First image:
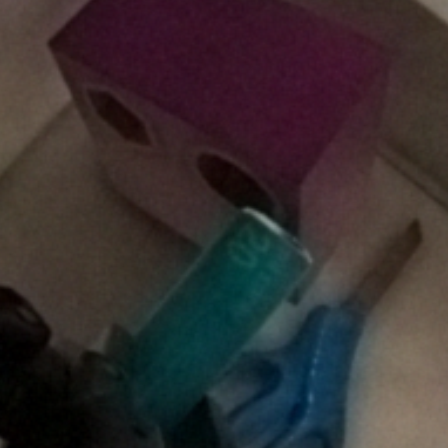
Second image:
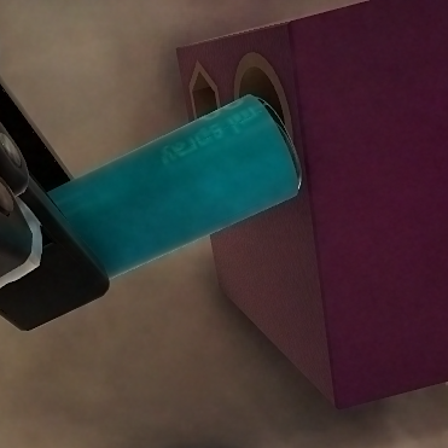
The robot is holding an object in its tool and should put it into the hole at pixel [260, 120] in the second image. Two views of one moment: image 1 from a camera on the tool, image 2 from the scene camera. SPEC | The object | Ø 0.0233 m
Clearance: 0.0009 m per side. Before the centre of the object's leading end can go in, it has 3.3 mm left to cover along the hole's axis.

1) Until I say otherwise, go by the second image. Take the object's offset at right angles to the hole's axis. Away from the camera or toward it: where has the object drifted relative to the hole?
Toward it

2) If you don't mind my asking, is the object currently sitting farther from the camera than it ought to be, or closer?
closer

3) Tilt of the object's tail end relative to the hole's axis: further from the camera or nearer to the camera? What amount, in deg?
further, 8 deg

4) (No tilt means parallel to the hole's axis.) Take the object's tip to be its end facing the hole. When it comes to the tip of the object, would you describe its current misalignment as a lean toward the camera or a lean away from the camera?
Toward

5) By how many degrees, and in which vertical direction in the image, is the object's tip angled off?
11° up

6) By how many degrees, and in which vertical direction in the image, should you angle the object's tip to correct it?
11° down
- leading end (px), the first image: [280, 231]
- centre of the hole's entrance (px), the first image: [234, 186]
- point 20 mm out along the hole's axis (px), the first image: [187, 246]
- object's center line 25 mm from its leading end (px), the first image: [216, 309]
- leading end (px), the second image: [279, 141]
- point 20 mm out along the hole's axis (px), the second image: [178, 142]
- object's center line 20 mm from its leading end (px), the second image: [189, 183]
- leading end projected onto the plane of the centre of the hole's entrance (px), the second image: [294, 137]
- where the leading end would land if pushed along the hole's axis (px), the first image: [287, 222]

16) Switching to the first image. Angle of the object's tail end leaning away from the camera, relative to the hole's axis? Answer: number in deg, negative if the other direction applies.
+14

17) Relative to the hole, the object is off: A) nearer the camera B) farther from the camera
A

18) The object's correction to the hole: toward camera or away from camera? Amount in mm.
Away from camera, 2.4 mm.

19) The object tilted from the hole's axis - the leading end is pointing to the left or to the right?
right

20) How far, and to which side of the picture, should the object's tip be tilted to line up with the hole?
2° to the left
